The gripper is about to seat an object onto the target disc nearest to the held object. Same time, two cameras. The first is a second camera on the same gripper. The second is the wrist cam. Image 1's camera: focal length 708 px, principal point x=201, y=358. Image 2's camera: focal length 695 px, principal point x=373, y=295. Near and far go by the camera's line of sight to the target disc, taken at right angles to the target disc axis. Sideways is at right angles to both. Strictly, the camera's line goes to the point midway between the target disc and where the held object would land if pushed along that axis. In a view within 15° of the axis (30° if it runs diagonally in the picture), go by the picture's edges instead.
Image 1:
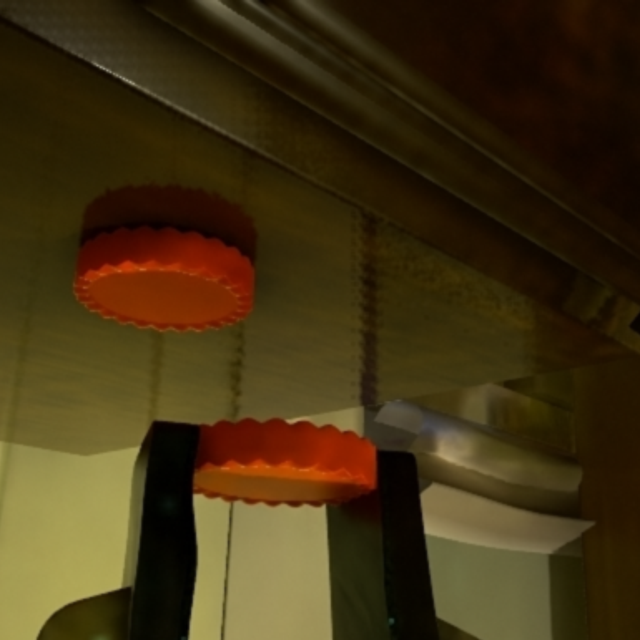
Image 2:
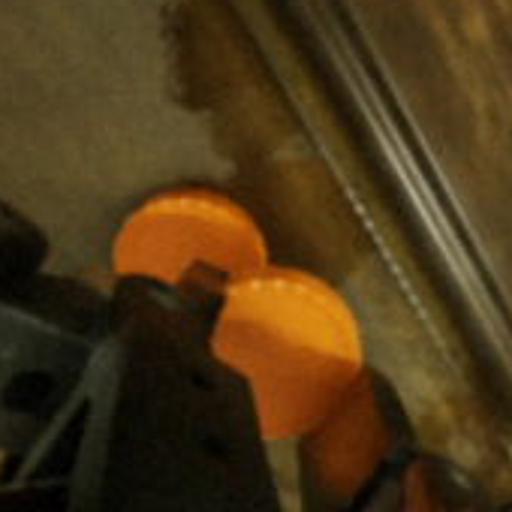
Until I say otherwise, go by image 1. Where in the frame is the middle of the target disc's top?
x=163, y=302

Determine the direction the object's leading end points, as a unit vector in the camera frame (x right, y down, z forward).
[0.07, -0.93, 0.37]

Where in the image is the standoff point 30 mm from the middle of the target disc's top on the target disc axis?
x=146, y=470

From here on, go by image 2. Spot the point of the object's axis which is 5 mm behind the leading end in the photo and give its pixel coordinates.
x=271, y=358

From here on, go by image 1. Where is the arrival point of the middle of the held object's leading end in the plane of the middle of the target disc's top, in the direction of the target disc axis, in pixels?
x=281, y=303

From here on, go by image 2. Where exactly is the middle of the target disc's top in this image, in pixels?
x=188, y=269

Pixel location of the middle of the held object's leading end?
x=273, y=346

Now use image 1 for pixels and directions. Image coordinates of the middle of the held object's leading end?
x=274, y=446

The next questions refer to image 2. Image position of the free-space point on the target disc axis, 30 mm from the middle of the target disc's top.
x=152, y=337

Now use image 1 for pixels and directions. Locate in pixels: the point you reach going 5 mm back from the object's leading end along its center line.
x=273, y=477

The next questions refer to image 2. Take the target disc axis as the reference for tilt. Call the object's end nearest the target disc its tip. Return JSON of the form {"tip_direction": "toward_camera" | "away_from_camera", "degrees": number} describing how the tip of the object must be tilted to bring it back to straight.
{"tip_direction": "toward_camera", "degrees": 4.7}

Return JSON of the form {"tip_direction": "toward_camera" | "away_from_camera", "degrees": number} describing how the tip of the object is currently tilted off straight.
{"tip_direction": "away_from_camera", "degrees": 4.7}

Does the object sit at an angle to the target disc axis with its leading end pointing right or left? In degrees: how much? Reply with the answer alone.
0.4° left

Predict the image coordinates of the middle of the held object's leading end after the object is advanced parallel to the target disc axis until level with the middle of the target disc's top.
x=285, y=288
